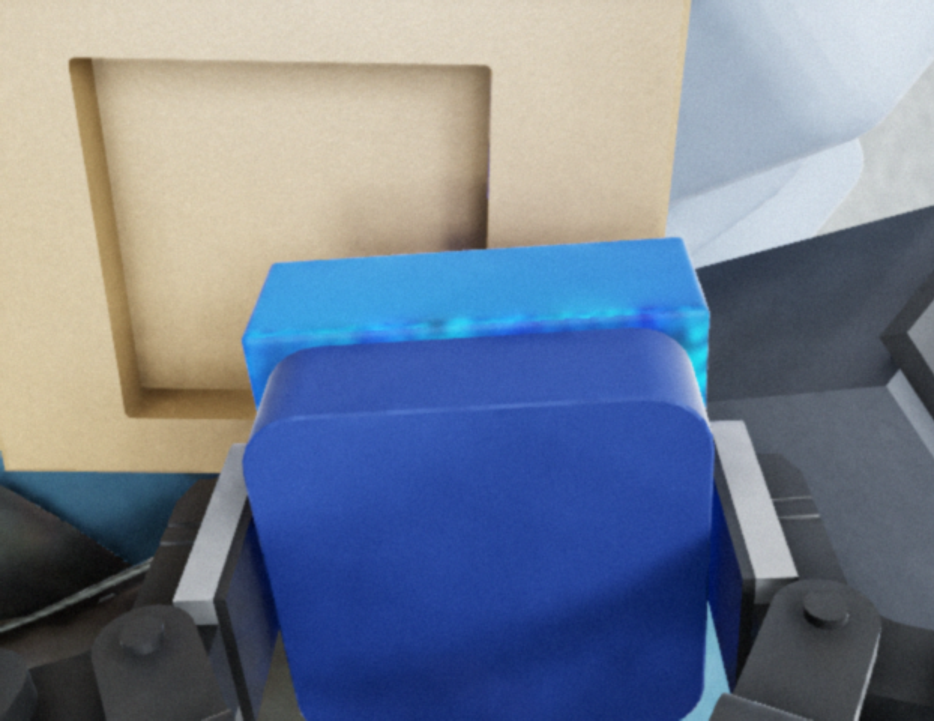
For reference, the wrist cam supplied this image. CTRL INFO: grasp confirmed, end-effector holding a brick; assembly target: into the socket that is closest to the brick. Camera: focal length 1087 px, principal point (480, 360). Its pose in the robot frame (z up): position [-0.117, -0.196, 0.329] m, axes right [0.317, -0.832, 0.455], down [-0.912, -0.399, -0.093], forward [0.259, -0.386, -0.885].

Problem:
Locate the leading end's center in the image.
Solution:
(490, 419)
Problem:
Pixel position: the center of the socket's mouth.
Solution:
(293, 256)
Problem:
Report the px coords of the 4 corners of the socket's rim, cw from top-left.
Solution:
(66, 57), (492, 64), (483, 422), (125, 418)
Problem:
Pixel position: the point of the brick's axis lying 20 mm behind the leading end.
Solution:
(489, 493)
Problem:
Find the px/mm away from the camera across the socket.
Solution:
5.2
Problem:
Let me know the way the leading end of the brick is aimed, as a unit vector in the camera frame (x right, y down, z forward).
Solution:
[0.01, -0.52, 0.86]
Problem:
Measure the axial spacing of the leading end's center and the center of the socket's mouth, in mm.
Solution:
23.1
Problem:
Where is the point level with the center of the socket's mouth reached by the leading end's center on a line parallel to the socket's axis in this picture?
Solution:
(488, 352)
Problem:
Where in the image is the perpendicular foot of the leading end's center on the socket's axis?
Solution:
(272, 315)
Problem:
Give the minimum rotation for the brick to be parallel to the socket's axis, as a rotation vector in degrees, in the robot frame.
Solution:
[0, 2, 0]
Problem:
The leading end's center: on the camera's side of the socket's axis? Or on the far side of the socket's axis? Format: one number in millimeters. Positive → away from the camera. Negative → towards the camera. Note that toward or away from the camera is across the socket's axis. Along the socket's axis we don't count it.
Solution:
13.7
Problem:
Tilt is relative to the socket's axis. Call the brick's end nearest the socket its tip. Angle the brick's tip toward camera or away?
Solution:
away
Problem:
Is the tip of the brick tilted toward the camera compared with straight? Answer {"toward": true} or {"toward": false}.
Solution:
{"toward": true}
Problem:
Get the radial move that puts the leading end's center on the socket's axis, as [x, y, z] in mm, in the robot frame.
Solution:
[2.0, 39.2, -5.4]
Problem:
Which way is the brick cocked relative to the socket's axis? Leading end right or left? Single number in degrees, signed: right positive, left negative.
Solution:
0.8
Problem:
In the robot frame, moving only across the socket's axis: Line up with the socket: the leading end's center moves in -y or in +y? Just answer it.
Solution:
+y
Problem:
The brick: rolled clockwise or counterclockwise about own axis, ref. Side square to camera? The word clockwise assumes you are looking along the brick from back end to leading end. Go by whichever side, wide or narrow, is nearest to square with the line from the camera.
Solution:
counterclockwise
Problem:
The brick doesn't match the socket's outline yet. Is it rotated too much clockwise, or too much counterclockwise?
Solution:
It's rotated too much counterclockwise.
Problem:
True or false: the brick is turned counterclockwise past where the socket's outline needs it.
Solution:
True
